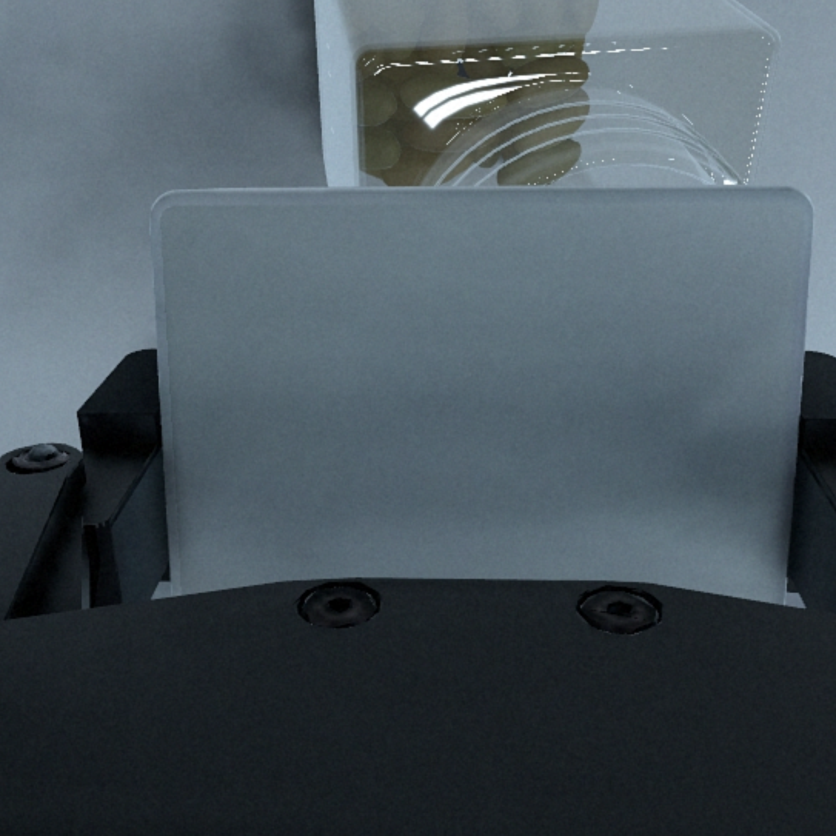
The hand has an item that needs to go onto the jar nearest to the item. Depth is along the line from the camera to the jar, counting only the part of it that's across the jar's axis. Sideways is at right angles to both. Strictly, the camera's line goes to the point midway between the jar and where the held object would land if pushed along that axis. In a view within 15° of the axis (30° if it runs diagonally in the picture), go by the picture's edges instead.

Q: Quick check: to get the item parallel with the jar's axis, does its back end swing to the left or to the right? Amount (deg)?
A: 1° right
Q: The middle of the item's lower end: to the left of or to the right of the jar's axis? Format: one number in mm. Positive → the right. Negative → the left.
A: -19.1
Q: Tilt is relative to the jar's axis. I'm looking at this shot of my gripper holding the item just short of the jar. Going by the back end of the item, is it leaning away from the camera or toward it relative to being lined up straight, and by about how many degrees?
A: Toward the camera, 26°
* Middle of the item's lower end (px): (474, 445)
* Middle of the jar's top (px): (602, 327)
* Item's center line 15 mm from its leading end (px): (473, 480)
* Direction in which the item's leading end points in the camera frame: [0.07, -0.23, 0.97]
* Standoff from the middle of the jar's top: 16.6 mm
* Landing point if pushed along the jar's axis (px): (451, 365)
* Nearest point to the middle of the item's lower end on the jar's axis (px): (642, 403)
